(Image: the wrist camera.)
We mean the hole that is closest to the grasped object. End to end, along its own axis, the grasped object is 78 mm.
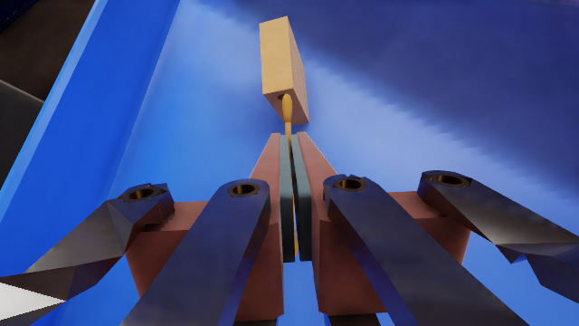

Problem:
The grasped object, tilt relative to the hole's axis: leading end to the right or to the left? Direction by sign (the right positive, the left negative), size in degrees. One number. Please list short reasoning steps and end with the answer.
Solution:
Leading end at [286, 94]
20 mm back along its center line: [288, 136]
If it were straight, that would be at [289, 134]
The difference has a component of 1.3 px to the left
At about 2.16 px/mm, that's 1.3 / 2.16 = 0.6 mm
Its rear end leans asin(0.6 / 20) = 2° that way, so its leading end points to the right
=> 2

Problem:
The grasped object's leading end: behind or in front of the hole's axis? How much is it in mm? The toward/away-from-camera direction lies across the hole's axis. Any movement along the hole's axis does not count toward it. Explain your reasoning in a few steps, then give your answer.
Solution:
Leading end at [286, 94], hole at [283, 97]
Gap along the axis ≈ 3.2 mm
Pushed straight in, it lands at [286, 87]
Its miss has a component of 9.0 px toward the viewer
Scale that way ≈ 1.05 px/mm
Offset = 9.0 / 1.05 = 8.6 mm
=> 8.6 mm in front

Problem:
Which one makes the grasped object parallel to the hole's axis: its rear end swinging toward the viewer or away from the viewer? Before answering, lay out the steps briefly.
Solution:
Leading end at [286, 94]
20 mm back along its center line: [288, 136]
If it were straight, that would be at [289, 134]
The difference has a component of 3.9 px away from the viewer
At about 0.73 px/mm, that's 3.9 / 0.73 = 5.3 mm
Its rear end leans asin(5.3 / 20) = 15° that way, so its leading end points toward the viewer
=> toward

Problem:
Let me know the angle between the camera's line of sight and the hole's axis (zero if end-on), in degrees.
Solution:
61

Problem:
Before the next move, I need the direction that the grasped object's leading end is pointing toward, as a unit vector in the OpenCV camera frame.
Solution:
[-0.04, -1.00, -0.04]

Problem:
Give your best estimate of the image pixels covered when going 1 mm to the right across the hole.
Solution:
2.0
